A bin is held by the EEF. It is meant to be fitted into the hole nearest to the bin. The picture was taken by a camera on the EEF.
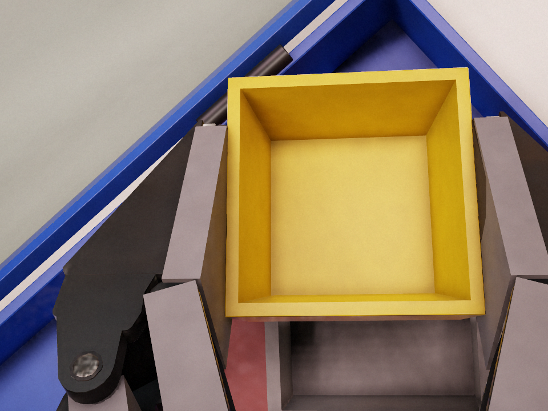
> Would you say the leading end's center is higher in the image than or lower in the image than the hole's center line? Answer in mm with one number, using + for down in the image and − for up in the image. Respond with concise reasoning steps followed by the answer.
Leading end at [349, 216], hole at [373, 310]
Gap along the axis ≈ 16.4 mm
Pushed straight in, it lands at [355, 218]
Its miss has a component of 91.9 px up in the image
Scale that way ≈ 4.06 px/mm
Offset = 91.9 / 4.06 = 22.6 mm
So: -22.6
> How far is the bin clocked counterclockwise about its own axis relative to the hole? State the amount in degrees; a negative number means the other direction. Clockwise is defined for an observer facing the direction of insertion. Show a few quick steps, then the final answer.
Across its leading end, its midline runs from [248, 219] to [454, 214]
Matched to the hole, that would run from [248, 220] to [453, 212]
So it's rolled about 1° clockwise
So: -1
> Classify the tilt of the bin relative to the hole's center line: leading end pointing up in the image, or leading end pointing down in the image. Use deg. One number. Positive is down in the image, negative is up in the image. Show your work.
Leading end at [349, 216]
20 mm back along its center line: [349, 198]
If it were straight, that would be at [340, 213]
The difference has a component of 15.4 px up in the image
At about 5.11 px/mm, that's 15.4 / 5.11 = 3.0 mm
Its tail end leans asin(3.0 / 20) = 9° that way, so its leading end points down in the image
So: +9
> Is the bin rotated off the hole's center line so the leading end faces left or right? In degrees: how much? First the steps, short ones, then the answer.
Leading end at [349, 216]
20 mm back along its center line: [349, 198]
If it were straight, that would be at [340, 213]
The difference has a component of 8.7 px right
At about 5.11 px/mm, that's 8.7 / 5.11 = 1.7 mm
Its tail end leans asin(1.7 / 20) = 5° that way, so its leading end points left
So: left, 5 deg
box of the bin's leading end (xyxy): [247, 115, 460, 321]
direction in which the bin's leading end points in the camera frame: [0.10, 0.22, 0.97]
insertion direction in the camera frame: [0.18, 0.07, 0.98]
